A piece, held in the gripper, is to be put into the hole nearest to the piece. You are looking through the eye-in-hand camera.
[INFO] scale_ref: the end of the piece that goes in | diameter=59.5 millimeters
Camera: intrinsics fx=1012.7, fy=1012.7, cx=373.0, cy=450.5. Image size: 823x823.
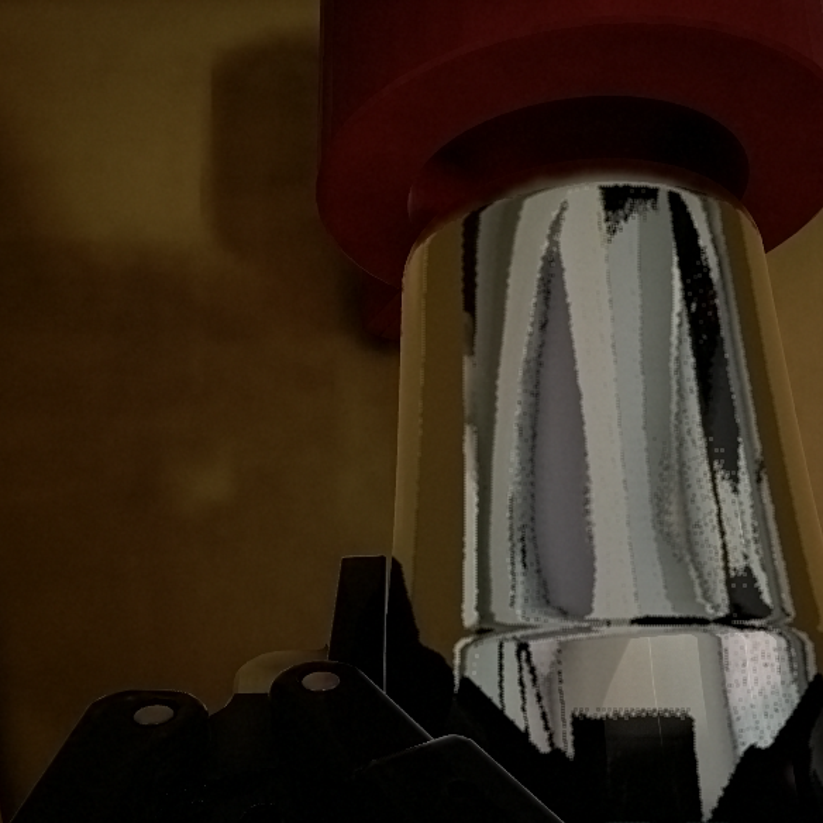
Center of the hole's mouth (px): (573, 202)
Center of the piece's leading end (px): (574, 244)
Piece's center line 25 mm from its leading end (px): (585, 382)
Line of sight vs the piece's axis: 61°
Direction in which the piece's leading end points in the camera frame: [-0.01, -0.95, 0.31]
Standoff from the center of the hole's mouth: 14.3 mm
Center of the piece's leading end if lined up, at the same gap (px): (578, 272)
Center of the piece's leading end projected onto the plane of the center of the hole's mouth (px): (569, 171)
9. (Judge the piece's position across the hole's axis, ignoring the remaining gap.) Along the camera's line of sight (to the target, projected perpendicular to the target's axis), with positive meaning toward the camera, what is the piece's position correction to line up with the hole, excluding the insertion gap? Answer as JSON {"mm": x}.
{"mm": -10.2}
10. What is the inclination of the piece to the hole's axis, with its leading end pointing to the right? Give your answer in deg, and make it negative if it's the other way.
-1
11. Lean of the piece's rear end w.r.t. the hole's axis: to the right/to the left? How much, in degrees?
1° right
